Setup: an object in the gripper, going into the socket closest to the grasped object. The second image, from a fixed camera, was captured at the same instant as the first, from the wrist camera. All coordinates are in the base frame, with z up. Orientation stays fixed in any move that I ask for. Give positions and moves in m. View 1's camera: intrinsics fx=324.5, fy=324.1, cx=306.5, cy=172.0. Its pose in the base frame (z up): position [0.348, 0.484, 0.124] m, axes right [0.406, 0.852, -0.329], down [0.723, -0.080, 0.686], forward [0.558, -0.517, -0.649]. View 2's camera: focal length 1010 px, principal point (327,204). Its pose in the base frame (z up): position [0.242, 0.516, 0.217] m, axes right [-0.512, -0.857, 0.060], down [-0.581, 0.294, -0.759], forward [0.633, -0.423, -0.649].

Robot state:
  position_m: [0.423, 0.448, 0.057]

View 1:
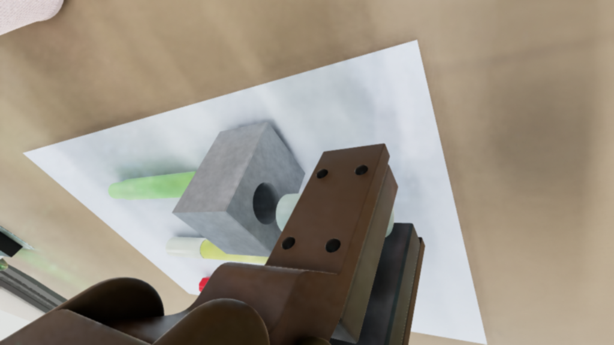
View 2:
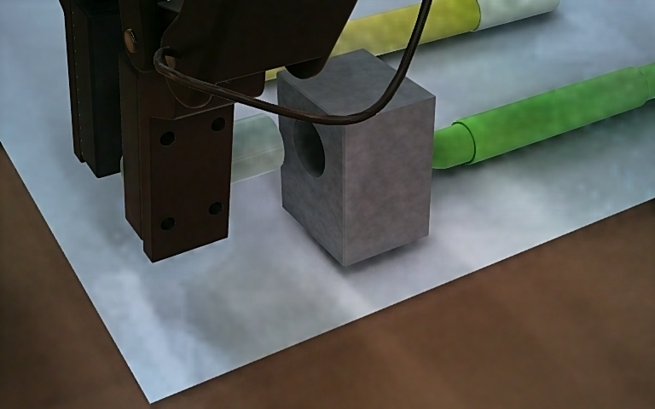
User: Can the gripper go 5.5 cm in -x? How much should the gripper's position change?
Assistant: [-0.055, 0.000, 0.000]
